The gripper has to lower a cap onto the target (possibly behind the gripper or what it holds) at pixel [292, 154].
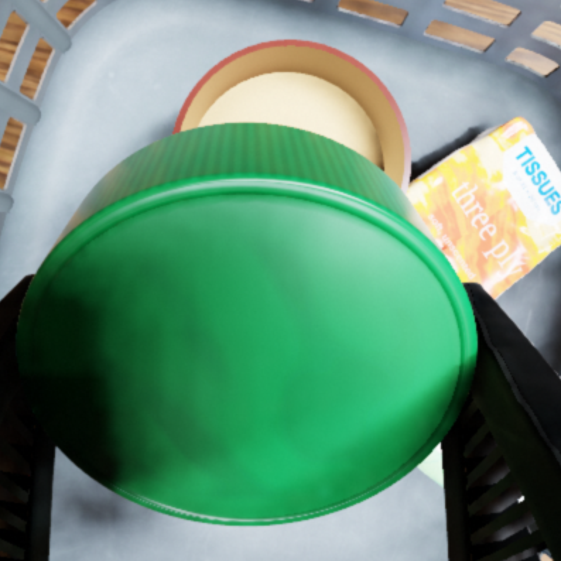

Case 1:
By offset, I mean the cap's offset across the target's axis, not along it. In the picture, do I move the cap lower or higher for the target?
Move it higher in the picture.
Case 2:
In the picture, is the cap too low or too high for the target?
It's too low in the picture.
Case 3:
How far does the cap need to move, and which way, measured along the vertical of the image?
33 mm toward the top
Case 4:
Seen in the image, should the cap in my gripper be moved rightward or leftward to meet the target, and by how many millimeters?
Rightward, 10 mm
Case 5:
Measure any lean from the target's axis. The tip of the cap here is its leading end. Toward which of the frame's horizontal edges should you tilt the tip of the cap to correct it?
Toward the bottom edge
